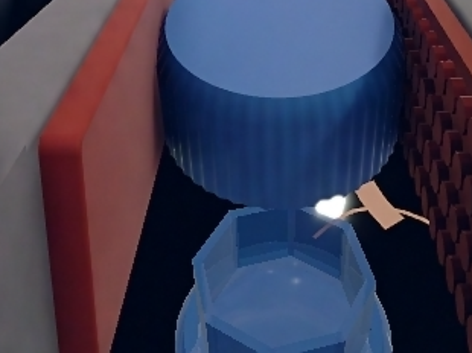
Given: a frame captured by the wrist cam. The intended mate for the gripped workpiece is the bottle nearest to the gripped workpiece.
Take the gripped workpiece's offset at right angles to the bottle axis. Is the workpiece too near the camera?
No
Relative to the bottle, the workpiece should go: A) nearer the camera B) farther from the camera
A
